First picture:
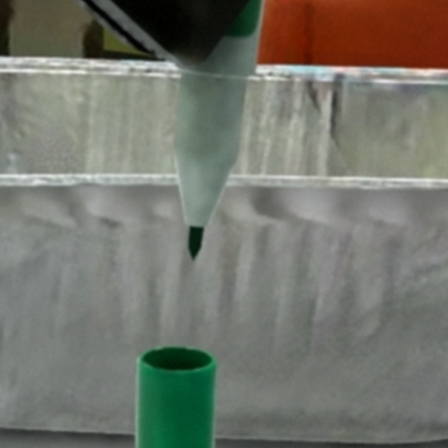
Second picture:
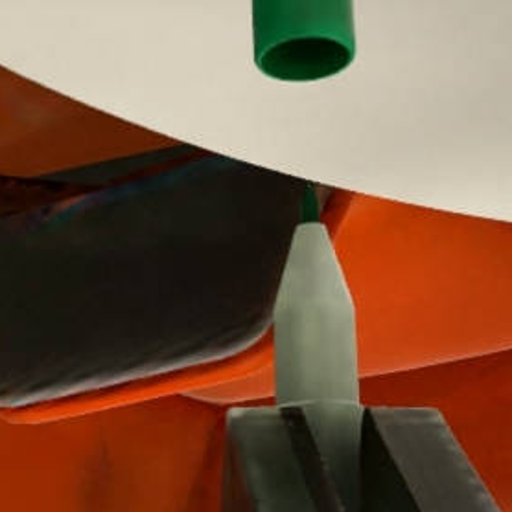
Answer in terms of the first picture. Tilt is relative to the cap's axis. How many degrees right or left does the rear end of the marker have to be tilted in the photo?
4.8° left.
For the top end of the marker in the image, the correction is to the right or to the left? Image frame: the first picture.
left
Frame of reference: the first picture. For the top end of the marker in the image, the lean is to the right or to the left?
right
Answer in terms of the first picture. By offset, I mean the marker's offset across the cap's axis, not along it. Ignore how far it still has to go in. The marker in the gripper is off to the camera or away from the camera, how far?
Away from the camera, 1 mm.
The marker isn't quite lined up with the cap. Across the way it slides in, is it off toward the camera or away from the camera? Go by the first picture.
away
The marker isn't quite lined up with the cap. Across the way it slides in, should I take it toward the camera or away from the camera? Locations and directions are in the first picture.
toward
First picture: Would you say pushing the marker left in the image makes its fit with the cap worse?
No
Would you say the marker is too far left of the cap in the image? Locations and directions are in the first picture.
No
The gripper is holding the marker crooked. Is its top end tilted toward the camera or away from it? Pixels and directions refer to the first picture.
away
